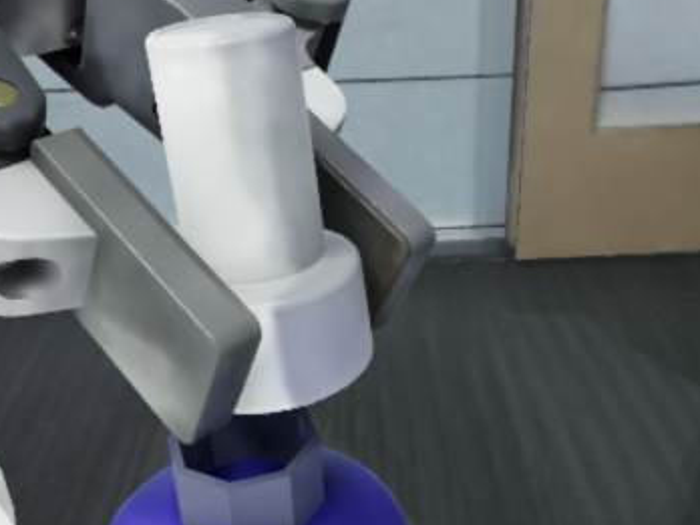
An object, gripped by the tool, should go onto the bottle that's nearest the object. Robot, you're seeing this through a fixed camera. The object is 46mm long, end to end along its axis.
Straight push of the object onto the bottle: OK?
No. Swing the object's top 3° to the right and 4° toward the viewer, pivoting on its leading end. Move the object 5.4 mm to the left and 1.2 mm away from the viewer. Then slide it straight on.
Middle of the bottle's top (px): (243, 437)
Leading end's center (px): (273, 358)
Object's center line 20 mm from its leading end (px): (252, 228)
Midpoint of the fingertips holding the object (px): (317, 340)
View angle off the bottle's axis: 53°
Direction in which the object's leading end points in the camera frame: [0.10, 0.90, 0.43]
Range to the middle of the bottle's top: 14.1 cm
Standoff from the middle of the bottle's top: 14.1 mm
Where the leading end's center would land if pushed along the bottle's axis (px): (280, 438)
